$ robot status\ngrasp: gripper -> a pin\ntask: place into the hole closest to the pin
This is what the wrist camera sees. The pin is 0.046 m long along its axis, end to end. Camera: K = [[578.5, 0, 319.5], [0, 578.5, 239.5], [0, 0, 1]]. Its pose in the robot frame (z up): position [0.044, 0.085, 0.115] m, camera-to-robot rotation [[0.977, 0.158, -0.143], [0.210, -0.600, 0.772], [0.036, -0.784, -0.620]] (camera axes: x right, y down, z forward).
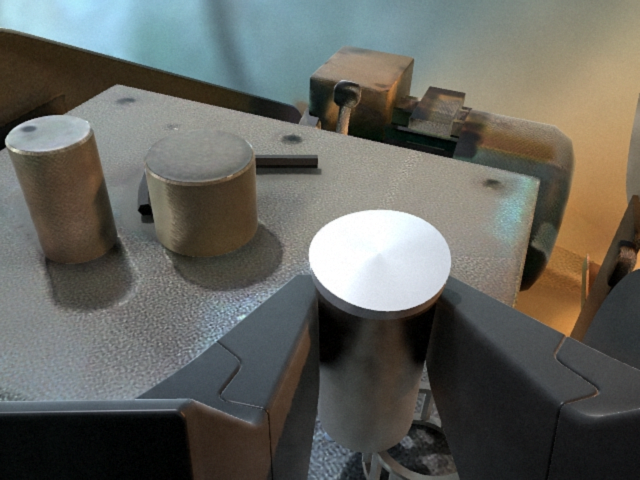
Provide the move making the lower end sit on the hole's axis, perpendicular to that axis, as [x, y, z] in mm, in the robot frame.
[13.1, -1.1, 0.0]
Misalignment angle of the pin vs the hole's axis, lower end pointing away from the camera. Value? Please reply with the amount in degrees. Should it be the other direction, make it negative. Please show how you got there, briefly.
If it were straight, the pin would be seen about 36° from end-on
It's seen about 30° from end-on
Its upper end leans 36 - 30 = 6° towards the camera, so its lower end points away from the camera
=> 6
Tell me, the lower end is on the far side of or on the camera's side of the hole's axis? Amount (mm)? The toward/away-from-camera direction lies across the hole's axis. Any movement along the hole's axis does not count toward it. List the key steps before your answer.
Lower end at (365, 408), hole at (427, 429)
Gap along the axis ≈ 1.1 mm
Pushed straight in, it lands at (364, 412)
Its miss has a component of 1.5 px away from the camera
Scale that way ≈ 4.09 px/mm
Offset = 1.5 / 4.09 = 0.4 mm
=> far side, 0.4 mm
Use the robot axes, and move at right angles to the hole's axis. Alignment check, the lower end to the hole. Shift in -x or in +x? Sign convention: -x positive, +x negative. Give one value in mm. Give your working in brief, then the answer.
Move right ≈ 13.1 mm, along [1.00, -0.06, 0.00]
Move away from the camera ≈ -0.4 mm, along [0.06, 1.00, 0.00]
x: 13.1 × 1.0 + -0.4 × 0.06 = 13.1 mm
=> -13.1
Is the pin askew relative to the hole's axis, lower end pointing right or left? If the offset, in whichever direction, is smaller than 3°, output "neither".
neither
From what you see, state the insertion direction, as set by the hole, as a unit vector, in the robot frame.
[0.00, 0.00, -1.00]
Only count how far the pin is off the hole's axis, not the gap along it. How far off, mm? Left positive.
13.1 mm
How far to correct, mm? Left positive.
-13.1 mm
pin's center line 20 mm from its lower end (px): (370, 352)
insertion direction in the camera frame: [-0.04, 0.78, 0.62]
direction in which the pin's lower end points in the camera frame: [0.01, 0.72, 0.69]
